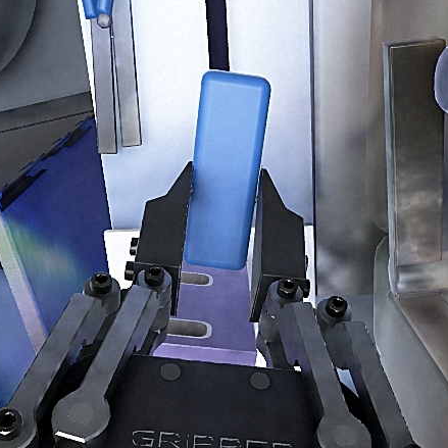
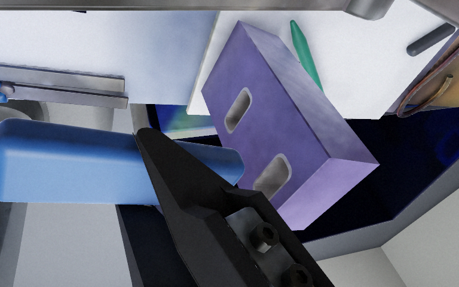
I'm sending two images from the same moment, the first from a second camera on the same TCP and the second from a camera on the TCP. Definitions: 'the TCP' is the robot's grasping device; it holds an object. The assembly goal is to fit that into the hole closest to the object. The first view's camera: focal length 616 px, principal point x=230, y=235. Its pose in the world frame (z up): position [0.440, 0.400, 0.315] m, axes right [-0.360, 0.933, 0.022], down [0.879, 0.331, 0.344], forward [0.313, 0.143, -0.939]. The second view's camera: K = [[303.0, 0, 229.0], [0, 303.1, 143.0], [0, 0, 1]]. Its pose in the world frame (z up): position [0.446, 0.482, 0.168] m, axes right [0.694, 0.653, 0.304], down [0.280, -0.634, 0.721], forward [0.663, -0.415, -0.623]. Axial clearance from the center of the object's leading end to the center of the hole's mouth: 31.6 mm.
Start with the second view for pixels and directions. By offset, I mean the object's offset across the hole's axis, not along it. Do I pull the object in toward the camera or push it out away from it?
Push it out away from the camera, 14.7 mm.
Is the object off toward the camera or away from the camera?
toward the camera
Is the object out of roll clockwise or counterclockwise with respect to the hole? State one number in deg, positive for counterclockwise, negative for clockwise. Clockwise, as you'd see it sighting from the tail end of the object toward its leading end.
1
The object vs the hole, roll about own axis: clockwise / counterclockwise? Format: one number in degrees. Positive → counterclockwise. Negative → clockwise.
1
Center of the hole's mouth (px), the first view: x=177, y=327
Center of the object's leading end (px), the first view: x=214, y=265
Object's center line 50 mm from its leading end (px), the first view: x=231, y=128
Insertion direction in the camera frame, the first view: [-0.12, 0.93, 0.34]
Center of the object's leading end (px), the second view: x=230, y=178
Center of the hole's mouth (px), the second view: x=270, y=180
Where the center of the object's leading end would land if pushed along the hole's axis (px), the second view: x=294, y=182
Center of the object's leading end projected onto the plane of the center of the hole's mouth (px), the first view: x=204, y=342
